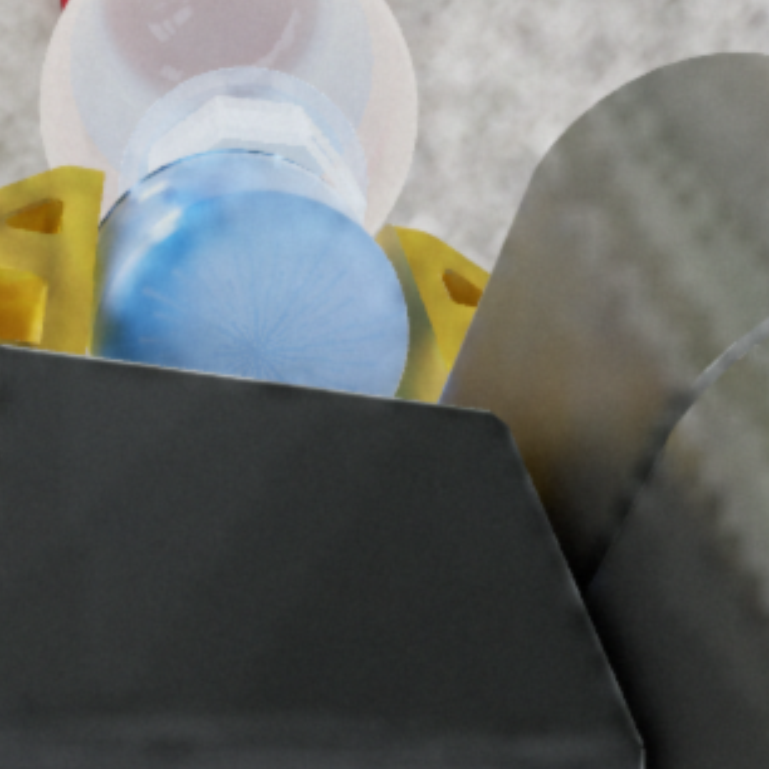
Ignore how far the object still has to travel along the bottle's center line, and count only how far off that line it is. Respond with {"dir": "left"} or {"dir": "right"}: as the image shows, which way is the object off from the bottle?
{"dir": "left"}
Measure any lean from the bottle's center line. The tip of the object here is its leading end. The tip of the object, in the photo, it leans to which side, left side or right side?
left
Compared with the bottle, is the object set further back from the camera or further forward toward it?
Further back
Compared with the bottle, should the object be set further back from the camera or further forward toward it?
Further forward
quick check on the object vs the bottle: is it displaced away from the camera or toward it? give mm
away from the camera, 3.8 mm
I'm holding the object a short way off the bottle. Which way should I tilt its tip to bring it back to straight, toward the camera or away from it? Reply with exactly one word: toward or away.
toward
